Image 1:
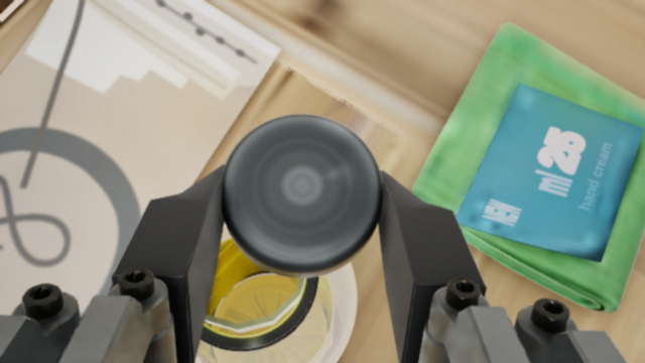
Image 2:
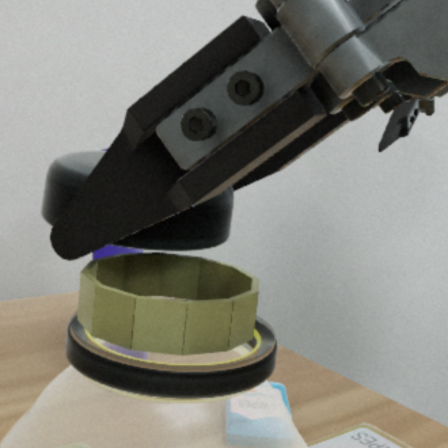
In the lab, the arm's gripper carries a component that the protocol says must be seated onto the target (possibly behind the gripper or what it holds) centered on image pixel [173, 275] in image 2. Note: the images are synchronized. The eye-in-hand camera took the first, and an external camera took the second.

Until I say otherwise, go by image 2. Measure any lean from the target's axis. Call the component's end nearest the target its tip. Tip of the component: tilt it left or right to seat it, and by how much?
Right by 2°
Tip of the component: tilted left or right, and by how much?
Left by 2°
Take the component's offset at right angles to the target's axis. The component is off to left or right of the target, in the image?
Left
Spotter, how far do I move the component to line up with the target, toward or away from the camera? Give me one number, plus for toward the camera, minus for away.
+19.5 mm
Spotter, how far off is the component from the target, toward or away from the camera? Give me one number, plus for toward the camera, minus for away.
-19.5 mm
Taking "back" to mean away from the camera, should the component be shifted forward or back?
forward
